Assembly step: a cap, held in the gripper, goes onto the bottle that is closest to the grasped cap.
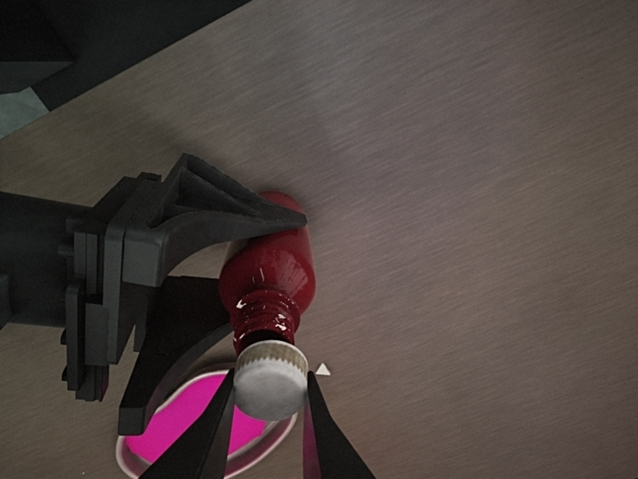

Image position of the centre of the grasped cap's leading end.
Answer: x=272, y=367

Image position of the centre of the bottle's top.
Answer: x=263, y=349

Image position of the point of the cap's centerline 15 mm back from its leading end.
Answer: x=269, y=396

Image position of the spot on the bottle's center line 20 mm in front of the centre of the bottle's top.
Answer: x=261, y=386

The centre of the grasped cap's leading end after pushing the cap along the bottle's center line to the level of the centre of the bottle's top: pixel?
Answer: x=272, y=356

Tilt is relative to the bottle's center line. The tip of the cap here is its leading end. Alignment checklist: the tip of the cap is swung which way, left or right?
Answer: right

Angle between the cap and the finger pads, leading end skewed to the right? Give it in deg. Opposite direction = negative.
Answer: +1

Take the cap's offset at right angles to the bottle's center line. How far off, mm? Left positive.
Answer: -4.1 mm

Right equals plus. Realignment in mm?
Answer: -4.1 mm

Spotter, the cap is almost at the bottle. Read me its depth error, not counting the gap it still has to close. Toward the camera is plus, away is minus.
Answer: -4.3 mm

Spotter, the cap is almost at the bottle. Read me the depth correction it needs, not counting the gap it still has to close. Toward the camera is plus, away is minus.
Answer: +4.3 mm

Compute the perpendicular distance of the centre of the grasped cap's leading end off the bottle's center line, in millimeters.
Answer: 6.0 mm
